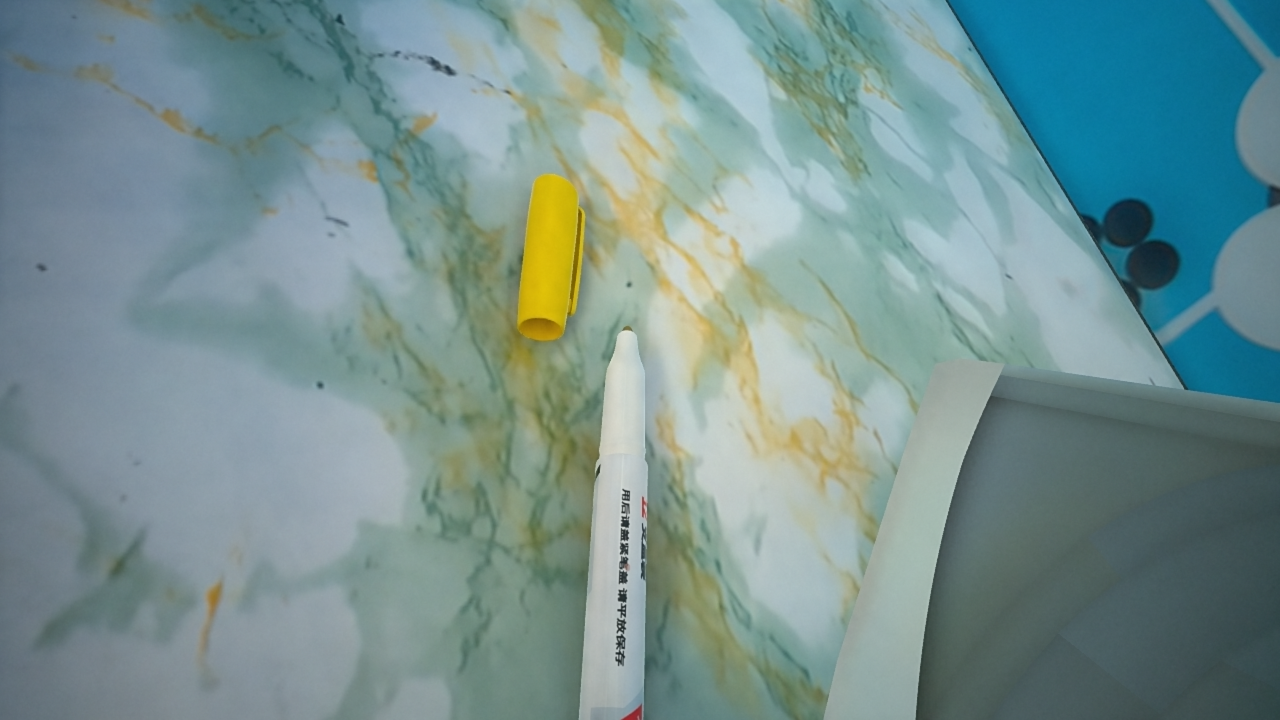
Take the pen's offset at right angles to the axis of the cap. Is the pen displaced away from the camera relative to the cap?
No
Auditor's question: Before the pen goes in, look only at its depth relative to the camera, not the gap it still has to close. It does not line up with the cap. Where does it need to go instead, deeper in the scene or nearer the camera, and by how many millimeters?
Deeper in the scene, 8 mm
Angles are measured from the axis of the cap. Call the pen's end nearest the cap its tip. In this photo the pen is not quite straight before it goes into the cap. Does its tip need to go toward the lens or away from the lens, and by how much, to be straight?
Toward the lens, 3°
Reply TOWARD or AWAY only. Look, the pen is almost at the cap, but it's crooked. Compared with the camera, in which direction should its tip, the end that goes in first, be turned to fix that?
TOWARD
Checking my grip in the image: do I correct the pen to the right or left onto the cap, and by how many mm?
Left, 19 mm
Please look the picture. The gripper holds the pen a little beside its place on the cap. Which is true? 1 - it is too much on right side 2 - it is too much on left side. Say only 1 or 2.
1
